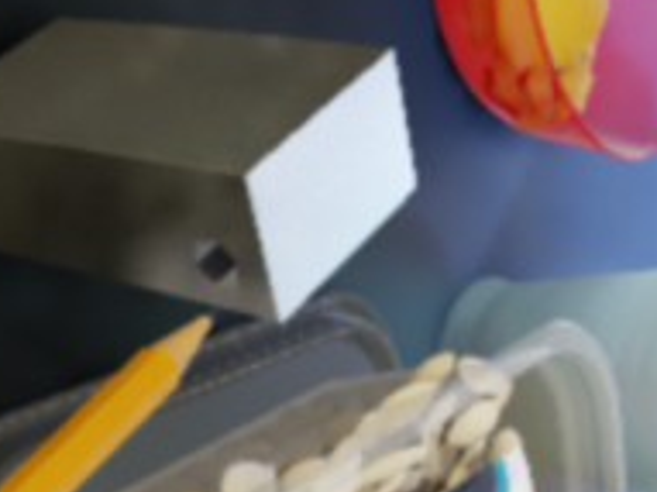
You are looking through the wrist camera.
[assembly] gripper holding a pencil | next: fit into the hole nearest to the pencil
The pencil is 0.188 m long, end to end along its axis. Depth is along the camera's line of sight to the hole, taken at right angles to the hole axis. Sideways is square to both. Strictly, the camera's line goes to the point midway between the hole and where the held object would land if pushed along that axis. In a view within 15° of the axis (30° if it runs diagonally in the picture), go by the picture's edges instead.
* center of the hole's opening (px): (215,263)
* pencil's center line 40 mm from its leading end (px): (67,459)
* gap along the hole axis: 14 mm
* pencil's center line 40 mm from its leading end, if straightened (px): (59,461)
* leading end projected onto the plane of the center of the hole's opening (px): (263,266)

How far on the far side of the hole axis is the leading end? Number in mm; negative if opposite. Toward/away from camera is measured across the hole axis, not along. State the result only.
-9
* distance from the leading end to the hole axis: 11 mm
